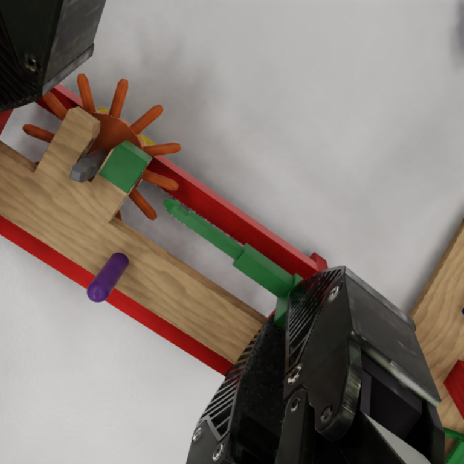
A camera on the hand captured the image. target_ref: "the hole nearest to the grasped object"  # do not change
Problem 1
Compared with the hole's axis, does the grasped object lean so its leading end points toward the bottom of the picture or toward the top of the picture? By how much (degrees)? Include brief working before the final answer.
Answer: Leading end at (164, 200)
50 mm back along its center line: (266, 273)
If it were straight, that would be at (268, 270)
The difference has a component of 3.5 px toward the bottom of the picture
At about 2.47 px/mm, that's 3.5 / 2.47 = 1.4 mm
Its tail end leans asin(1.4 / 50) = 2° that way, so its leading end points toward the top of the picture
Answer: up, 2°
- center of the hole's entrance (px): (138, 177)
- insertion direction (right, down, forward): [-0.82, -0.55, -0.16]
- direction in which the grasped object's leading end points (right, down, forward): [-0.80, -0.58, -0.15]
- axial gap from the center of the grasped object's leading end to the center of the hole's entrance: 13.2 mm
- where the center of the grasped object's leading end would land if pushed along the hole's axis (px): (135, 181)
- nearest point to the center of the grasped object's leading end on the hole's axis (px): (167, 196)
